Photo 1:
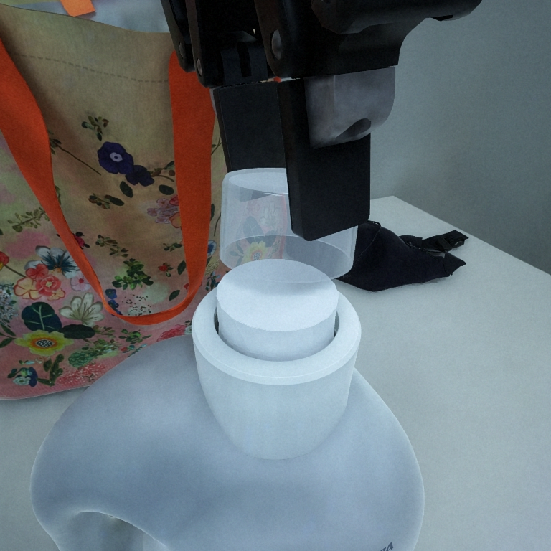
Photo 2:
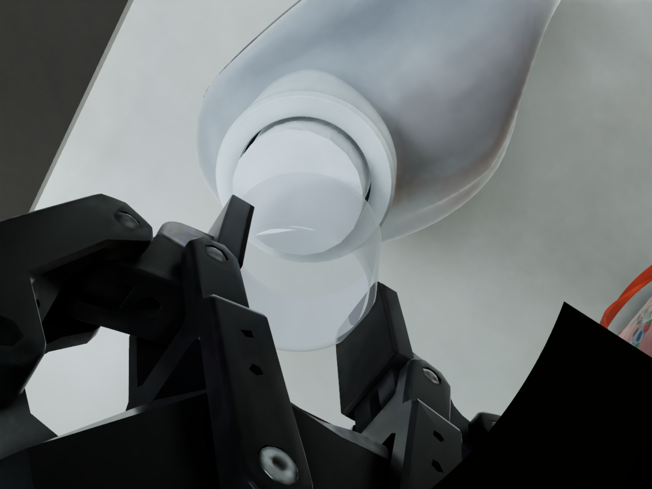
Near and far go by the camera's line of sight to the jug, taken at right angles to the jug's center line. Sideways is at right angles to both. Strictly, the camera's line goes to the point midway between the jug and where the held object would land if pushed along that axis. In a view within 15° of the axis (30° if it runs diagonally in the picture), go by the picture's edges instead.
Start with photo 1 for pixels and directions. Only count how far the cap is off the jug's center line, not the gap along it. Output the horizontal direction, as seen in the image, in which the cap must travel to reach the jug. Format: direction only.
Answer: left
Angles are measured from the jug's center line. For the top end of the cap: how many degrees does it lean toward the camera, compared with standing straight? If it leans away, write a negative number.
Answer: -11°
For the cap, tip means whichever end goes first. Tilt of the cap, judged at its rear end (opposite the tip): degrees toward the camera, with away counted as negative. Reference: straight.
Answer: -11°
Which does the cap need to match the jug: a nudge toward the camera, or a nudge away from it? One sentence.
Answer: It needs a nudge toward the camera.
